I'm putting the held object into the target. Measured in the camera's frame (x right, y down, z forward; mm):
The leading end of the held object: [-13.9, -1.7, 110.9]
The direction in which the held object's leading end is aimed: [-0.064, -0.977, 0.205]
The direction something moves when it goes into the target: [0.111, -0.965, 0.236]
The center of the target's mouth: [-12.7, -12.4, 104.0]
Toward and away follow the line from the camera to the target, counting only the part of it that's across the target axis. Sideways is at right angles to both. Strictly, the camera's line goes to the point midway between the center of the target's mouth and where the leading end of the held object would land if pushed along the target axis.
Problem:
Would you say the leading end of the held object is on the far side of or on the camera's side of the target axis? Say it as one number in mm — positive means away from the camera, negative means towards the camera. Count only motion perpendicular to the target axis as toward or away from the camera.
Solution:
9.1

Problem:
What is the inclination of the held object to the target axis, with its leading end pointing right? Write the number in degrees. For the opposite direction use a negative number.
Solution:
-10

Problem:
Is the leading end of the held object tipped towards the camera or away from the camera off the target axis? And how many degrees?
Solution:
0°

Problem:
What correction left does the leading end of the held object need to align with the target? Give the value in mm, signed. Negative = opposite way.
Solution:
1.3
